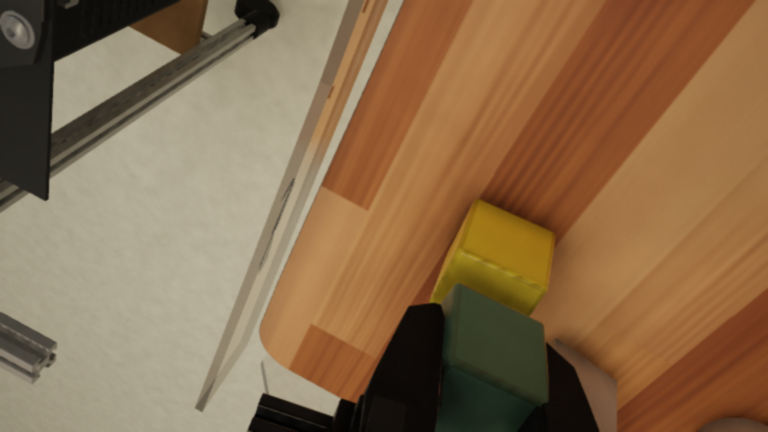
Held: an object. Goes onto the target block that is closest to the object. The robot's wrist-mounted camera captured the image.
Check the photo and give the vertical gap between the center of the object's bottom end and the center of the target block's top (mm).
13.6

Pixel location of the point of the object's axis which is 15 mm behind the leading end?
[473, 372]

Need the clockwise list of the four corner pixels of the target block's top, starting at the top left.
[456, 248], [549, 290], [508, 349], [425, 310]

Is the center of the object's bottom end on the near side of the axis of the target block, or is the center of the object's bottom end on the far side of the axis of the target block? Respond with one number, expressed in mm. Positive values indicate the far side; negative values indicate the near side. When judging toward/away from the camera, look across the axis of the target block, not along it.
-0.3

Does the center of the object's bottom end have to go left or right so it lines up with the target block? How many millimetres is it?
0.1 mm left

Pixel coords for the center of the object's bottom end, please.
[476, 331]

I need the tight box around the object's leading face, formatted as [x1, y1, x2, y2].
[410, 278, 546, 379]

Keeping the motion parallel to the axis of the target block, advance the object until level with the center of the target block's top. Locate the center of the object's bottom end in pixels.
[484, 300]

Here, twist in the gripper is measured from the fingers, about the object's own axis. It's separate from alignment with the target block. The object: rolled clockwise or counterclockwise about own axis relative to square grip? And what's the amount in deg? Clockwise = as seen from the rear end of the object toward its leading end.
9 degrees clockwise

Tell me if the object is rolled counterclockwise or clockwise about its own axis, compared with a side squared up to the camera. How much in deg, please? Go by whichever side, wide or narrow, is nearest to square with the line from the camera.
27 degrees clockwise

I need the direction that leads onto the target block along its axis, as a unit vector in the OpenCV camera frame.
[0.31, -0.54, 0.78]

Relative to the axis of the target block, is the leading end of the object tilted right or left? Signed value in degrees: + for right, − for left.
-8

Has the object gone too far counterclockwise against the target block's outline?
No

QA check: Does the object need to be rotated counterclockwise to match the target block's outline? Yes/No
Yes

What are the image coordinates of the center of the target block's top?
[483, 301]
